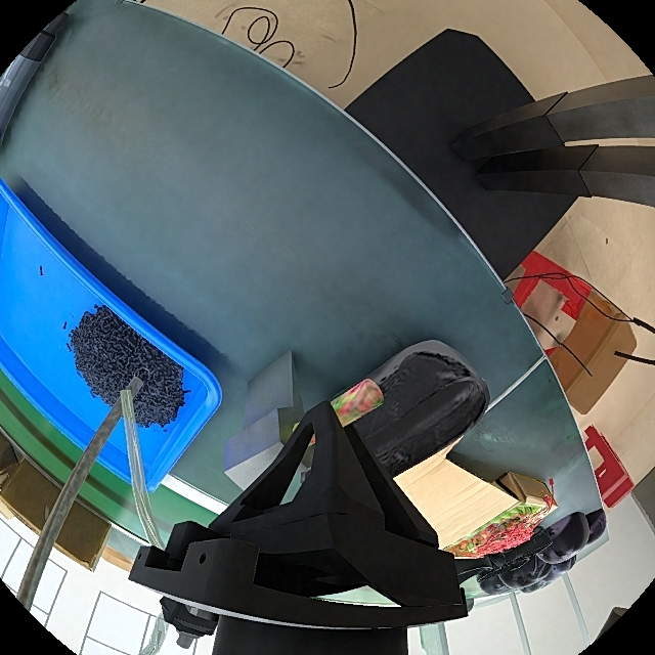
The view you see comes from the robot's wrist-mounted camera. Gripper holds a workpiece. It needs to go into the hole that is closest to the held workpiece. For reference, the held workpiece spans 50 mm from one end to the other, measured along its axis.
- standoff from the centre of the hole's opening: 2 mm
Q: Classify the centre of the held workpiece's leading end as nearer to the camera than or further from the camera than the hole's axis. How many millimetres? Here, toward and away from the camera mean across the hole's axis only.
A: nearer, 4 mm
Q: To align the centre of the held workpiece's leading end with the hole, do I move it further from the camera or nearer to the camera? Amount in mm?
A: further, 4 mm
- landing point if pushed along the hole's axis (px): (298, 437)
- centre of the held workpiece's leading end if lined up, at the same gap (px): (304, 434)
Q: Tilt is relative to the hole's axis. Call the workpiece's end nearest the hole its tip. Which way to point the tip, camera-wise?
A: Toward the camera.
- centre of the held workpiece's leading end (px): (301, 436)
